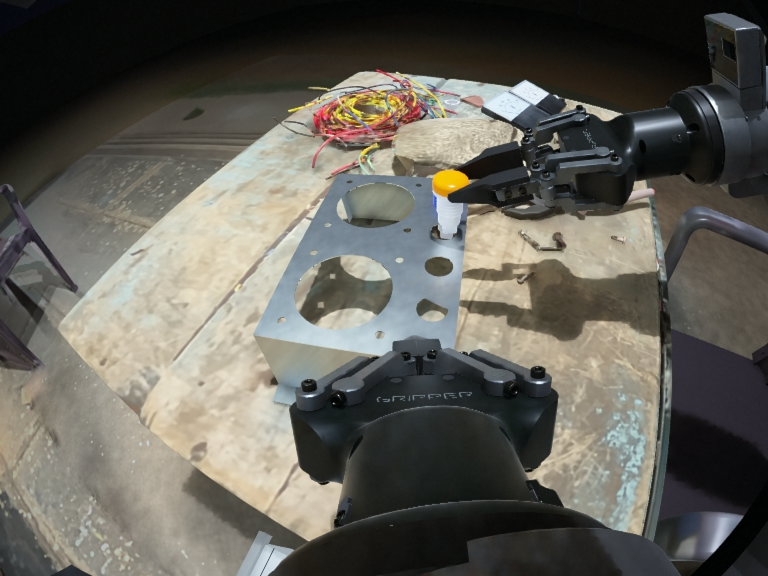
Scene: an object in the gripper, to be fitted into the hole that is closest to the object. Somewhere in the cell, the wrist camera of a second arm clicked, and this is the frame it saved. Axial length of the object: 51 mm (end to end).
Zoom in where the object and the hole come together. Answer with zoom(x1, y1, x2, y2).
zoom(390, 160, 490, 260)
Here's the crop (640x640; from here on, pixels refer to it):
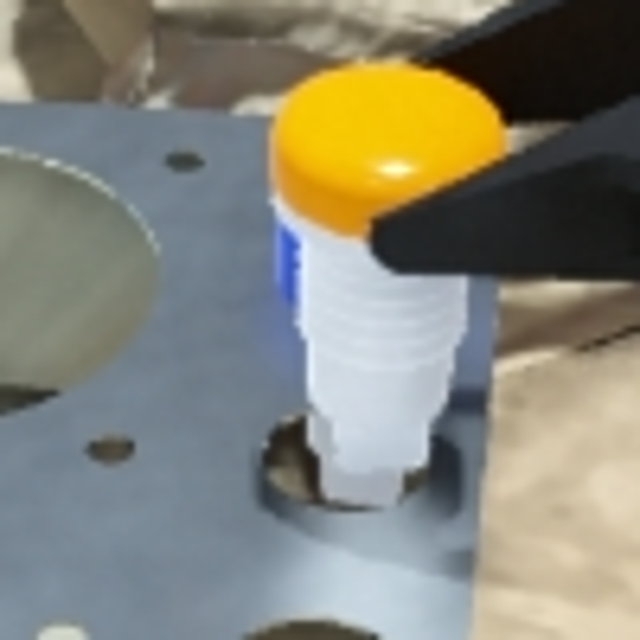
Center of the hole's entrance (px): (346, 456)
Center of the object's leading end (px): (375, 441)
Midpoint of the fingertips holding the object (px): (364, 170)
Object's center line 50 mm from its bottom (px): (390, 109)
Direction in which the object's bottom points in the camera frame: [0.08, 0.65, 0.75]
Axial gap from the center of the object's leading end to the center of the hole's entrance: 2.9 mm
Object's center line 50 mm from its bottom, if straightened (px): (389, 105)
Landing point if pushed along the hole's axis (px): (374, 459)
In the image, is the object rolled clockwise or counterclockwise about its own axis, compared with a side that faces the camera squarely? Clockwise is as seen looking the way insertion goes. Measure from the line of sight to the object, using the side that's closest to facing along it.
Counterclockwise
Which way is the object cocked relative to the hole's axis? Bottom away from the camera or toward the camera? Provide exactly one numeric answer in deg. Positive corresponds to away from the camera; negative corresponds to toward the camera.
1
